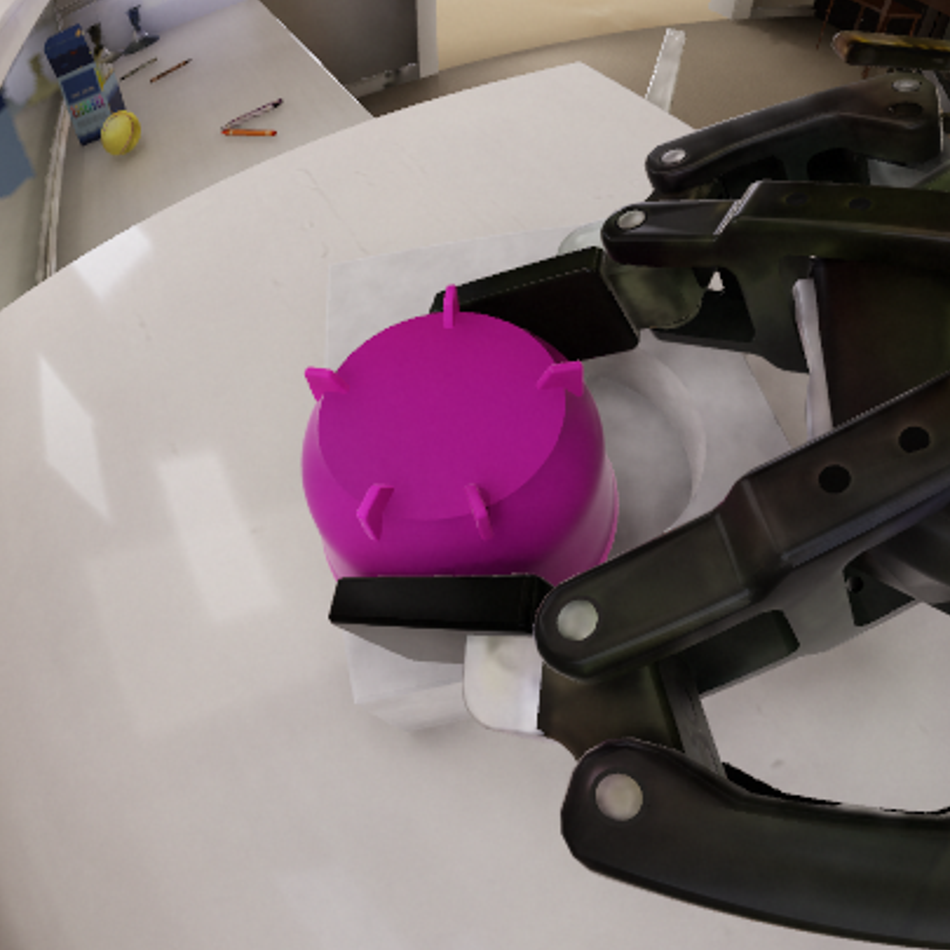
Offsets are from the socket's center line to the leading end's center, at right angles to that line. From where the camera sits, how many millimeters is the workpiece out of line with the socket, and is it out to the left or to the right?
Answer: 22.2 mm, to the left
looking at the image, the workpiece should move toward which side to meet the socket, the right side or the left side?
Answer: the right side
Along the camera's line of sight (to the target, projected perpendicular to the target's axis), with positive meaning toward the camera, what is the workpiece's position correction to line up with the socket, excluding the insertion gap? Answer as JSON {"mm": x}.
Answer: {"mm": -18.7}
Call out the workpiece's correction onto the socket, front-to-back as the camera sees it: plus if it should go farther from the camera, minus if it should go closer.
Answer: +18.7 mm
